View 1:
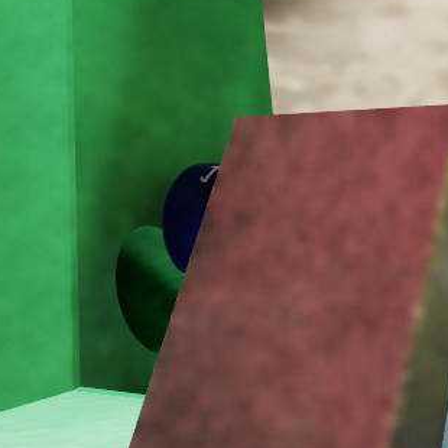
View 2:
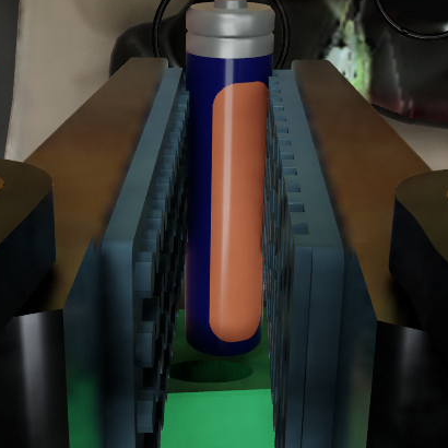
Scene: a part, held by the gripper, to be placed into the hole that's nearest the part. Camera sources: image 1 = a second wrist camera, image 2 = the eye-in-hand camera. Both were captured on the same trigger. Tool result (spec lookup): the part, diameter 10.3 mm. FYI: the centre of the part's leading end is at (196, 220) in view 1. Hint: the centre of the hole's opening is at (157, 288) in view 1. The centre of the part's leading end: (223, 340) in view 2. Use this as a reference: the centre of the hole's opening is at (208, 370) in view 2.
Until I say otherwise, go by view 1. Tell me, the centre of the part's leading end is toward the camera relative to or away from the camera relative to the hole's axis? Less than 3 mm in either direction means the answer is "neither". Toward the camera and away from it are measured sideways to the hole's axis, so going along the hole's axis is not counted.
Away
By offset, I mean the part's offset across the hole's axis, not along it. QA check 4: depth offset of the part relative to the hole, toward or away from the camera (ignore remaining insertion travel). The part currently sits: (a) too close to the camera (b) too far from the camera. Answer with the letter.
b
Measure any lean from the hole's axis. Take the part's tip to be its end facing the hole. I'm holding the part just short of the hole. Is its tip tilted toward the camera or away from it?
Away from the camera.
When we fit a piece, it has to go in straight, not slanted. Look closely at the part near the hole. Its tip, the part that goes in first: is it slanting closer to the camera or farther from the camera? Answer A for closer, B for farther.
B
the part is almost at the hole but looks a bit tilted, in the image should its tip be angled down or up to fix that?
its tip should be angled down.
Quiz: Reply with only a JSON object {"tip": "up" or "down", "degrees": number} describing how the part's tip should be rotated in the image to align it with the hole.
{"tip": "down", "degrees": 14}
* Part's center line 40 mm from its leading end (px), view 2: (229, 37)
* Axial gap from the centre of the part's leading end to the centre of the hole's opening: 2.5 mm
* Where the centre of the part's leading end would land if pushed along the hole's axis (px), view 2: (223, 358)
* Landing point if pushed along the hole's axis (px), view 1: (175, 227)
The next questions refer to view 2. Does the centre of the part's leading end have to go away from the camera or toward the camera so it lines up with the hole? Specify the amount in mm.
Toward, 6.6 mm
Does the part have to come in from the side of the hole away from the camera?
Yes
